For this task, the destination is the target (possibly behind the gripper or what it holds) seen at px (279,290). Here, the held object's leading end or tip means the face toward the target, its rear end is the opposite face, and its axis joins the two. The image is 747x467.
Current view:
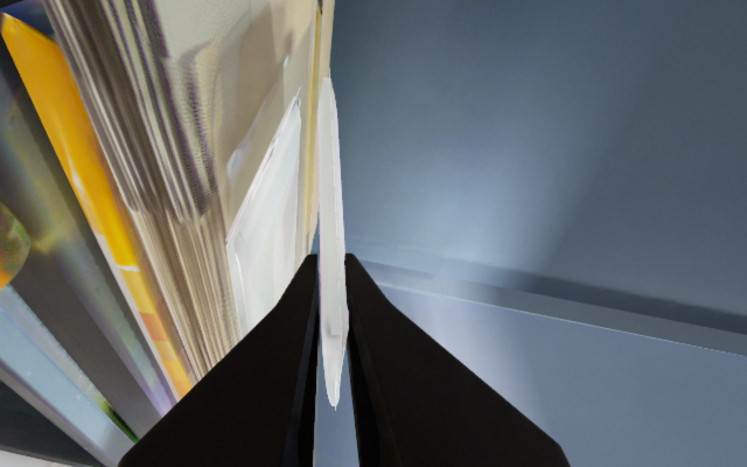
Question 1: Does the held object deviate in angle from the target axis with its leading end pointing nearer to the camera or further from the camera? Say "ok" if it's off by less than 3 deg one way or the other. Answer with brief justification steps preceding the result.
If it were straight, the held object would be seen about 88° from end-on
It's seen about 89° from end-on
Its rear end leans 89 - 88 = 1° further from the camera, so its leading end points nearer to the camera
Final answer: ok
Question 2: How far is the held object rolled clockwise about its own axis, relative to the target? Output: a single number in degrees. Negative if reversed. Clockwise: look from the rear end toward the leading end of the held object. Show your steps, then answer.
Across its leading end, its midline runs from x=321, y=223 to x=324, y=387
Matched to the target, that would run from x=321, y=232 to x=324, y=381
So it's rolled about 12° anticlockwise
Final answer: -12
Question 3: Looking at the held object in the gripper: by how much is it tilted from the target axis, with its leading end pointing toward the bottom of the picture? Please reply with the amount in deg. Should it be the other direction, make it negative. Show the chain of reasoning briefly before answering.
Leading end at x=322, y=296
10 mm back along its center line: x=341, y=295
If it were straight, that would be at x=341, y=299
The difference has a component of 4.3 px toward the top of the picture
At about 1.94 px/mm, that's 4.3 / 1.94 = 2.2 mm
Its rear end leans asin(2.2 / 10) = 13° that way, so its leading end points toward the bottom of the picture
Final answer: 13
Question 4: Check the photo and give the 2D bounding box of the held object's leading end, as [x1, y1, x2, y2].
[313, 106, 328, 405]
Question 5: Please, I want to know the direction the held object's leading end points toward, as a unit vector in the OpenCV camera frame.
[-1.00, 0.03, 0.00]
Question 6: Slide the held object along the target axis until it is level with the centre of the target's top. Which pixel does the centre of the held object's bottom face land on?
x=276, y=286
